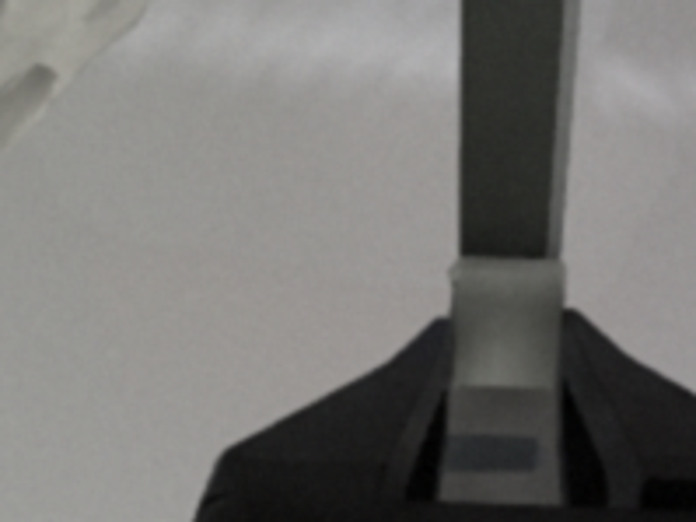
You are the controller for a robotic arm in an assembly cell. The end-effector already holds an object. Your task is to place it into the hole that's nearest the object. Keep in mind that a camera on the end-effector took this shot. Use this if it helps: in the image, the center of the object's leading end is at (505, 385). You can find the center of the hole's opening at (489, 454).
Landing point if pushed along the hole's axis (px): (500, 454)
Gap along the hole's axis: 30 mm
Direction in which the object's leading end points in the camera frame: [-0.03, 0.82, 0.57]

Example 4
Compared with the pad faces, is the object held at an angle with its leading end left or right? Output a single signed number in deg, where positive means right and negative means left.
0

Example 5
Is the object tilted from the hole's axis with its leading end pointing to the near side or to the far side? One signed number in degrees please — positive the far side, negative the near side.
-20

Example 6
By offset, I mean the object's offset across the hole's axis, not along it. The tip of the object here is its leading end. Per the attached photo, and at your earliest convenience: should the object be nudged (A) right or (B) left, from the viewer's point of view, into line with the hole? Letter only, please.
B

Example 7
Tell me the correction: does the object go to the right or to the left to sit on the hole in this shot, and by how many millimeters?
To the left, 2 millimeters
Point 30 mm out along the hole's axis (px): (492, 383)
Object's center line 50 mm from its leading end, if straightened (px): (516, 211)
